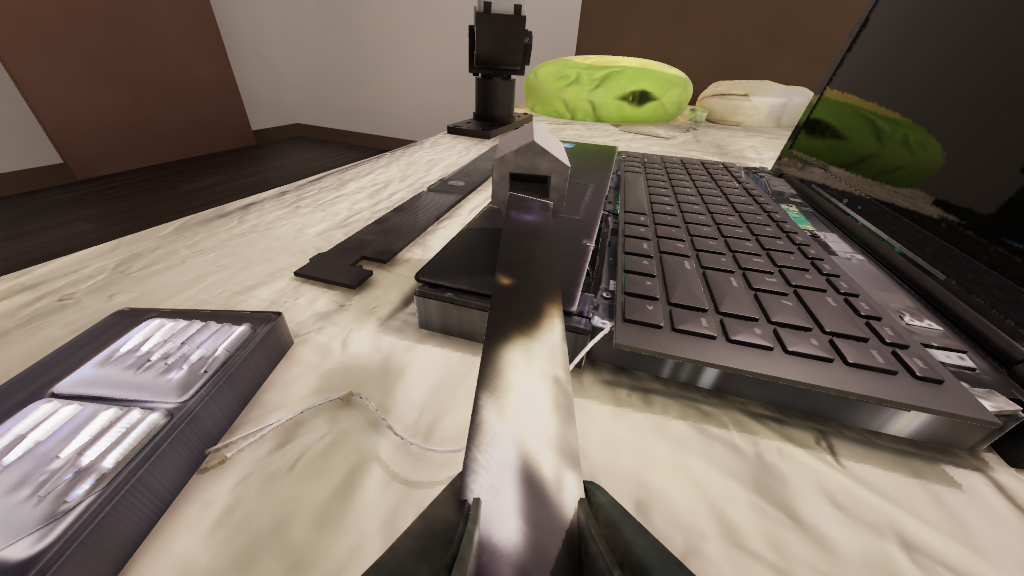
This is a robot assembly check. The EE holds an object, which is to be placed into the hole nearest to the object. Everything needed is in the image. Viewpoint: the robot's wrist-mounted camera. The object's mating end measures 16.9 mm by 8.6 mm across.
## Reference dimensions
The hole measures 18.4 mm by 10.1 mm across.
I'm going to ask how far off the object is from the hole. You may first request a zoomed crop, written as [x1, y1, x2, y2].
[440, 150, 630, 340]
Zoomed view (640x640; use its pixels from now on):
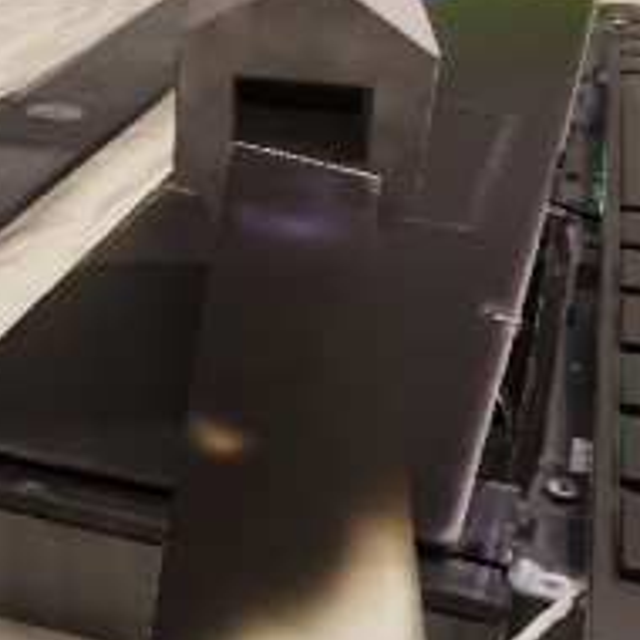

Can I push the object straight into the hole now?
Not yet. Roll the object 8 degrees counterclockwise, as seen from its tail end. Then guide it straight in.
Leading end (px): (300,193)
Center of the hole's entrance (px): (301,120)
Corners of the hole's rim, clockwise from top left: (232,75), (377,86), (367,164), (227,153)
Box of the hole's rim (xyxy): [227, 75, 377, 164]
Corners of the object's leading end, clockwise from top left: (232,140), (384,174), (364,244), (217,212)
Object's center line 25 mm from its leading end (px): (296,298)
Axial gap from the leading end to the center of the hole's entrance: 26 mm
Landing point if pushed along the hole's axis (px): (300,118)
